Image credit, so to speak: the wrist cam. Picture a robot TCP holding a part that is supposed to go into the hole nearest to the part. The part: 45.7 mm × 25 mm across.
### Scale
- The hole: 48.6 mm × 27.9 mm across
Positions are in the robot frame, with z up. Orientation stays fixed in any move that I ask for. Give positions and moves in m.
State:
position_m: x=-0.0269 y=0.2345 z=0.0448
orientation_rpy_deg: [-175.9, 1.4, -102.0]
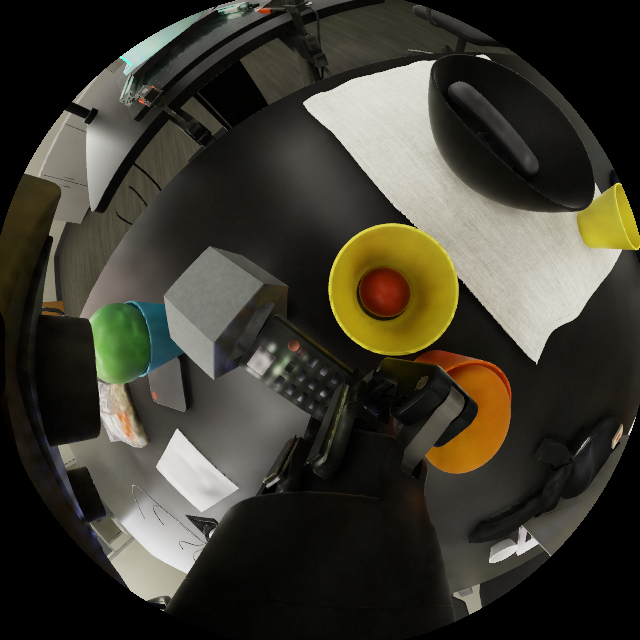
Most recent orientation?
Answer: [-175.9, 1.4, -102.0]

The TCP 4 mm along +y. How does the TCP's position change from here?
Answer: x=0.0000 y=0.0040 z=0.0000
